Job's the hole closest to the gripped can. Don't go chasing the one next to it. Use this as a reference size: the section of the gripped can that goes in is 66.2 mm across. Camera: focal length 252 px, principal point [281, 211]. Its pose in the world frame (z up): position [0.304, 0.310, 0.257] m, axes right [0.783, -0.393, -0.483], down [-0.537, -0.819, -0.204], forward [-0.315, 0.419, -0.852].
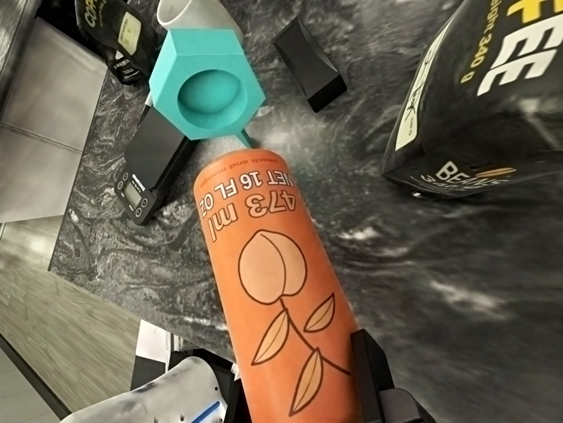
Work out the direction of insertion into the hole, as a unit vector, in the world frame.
[0.07, 1.00, 0.00]

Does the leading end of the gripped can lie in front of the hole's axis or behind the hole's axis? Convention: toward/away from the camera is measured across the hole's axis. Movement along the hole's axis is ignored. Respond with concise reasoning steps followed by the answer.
Leading end at [239, 172], hole at [214, 102]
Gap along the axis ≈ 104.2 mm
Pushed straight in, it lands at [206, 77]
Its miss has a component of 26.2 px toward the viewer
Scale that way ≈ 0.97 px/mm
Offset = 26.2 / 0.97 = 27.0 mm
=> in front

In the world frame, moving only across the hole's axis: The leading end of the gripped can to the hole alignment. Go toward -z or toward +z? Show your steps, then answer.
Move to the right ≈ -0.7 mm, along [0.87, -0.06, -0.48]
Move away from the viewer ≈ 26.9 mm, along [-0.48, 0.03, -0.88]
z: -0.7 × -0.48 + 26.9 × -0.88 = -23.3 mm
=> -z

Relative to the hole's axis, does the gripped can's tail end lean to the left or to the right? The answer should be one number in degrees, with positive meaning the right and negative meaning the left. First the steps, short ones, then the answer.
Leading end at [239, 172]
50 mm back along its center line: [261, 235]
If it were straight, that would be at [260, 235]
The difference has a component of 0.2 px to the right
At about 1.59 px/mm, that's 0.2 / 1.59 = 0.1 mm
Its tail end leans asin(0.1 / 50) = 0° that way
=> 0

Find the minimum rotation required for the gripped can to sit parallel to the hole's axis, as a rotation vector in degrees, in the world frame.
[-1, 0, 1]

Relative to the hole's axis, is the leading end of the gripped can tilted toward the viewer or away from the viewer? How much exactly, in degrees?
toward, 2°

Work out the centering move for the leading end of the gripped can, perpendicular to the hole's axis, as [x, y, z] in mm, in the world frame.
[-13.5, 0.9, -23.2]

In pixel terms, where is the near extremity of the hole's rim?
[203, 70]

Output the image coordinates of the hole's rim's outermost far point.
[222, 127]

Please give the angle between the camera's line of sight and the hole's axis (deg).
40°

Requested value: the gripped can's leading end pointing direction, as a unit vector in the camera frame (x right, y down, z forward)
[-0.34, -0.86, 0.37]
